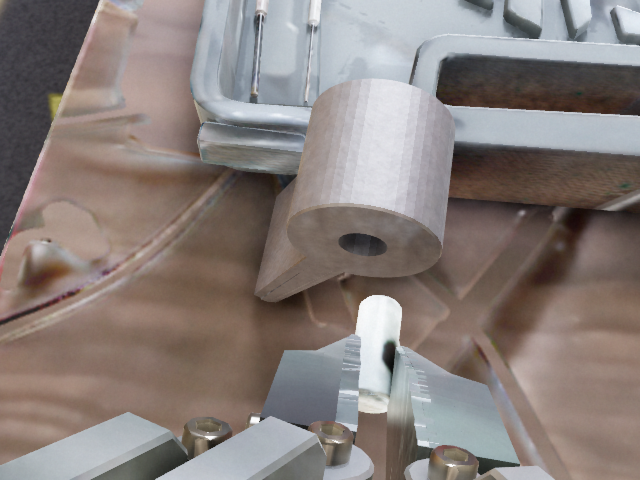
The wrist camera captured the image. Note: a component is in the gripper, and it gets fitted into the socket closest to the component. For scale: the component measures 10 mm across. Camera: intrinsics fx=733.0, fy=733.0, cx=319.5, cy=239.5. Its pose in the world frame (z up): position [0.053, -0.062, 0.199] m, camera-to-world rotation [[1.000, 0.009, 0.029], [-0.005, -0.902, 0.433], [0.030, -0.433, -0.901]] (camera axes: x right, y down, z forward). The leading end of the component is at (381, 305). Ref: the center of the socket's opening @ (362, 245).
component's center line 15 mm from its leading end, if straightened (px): (371, 374)
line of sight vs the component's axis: 57 degrees
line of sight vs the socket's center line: 64 degrees
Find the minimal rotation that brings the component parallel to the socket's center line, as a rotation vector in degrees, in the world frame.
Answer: [11, -2, 0]
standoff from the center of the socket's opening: 16 mm
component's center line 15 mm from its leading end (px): (372, 368)
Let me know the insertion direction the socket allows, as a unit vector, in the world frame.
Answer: [0.18, 0.98, 0.00]
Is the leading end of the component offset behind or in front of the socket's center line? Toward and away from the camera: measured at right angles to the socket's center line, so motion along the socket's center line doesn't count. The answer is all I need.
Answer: in front
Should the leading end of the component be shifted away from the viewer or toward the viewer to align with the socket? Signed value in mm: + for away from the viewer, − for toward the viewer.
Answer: 6
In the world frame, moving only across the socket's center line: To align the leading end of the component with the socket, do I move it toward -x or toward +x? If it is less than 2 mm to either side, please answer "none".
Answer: -x
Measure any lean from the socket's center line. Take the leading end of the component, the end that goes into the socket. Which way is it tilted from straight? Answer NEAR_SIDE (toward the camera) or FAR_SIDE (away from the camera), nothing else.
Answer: FAR_SIDE
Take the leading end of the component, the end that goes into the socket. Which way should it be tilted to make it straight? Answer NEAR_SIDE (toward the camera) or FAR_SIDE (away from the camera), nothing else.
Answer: NEAR_SIDE
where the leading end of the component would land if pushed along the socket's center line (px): (391, 236)
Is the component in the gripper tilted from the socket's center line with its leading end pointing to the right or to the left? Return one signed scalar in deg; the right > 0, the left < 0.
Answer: 0
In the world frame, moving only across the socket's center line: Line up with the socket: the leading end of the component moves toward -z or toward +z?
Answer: -z
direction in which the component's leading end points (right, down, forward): [0.16, -0.78, 0.60]
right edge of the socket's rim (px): (387, 248)
